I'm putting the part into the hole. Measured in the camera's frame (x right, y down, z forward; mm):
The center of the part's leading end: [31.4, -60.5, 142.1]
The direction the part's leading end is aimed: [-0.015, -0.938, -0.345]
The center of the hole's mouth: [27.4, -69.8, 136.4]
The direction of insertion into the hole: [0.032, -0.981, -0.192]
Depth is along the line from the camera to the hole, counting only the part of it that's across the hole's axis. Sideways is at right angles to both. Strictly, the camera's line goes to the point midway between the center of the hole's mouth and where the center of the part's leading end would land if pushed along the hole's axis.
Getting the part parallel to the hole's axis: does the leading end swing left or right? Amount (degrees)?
right, 1°

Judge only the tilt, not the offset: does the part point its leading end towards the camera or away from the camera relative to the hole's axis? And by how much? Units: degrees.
towards, 9°

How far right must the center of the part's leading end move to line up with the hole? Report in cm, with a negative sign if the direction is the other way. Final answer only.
-0.4

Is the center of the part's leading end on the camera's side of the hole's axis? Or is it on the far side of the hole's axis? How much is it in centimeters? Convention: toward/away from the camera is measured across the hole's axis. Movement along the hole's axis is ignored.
far side, 0.5 cm
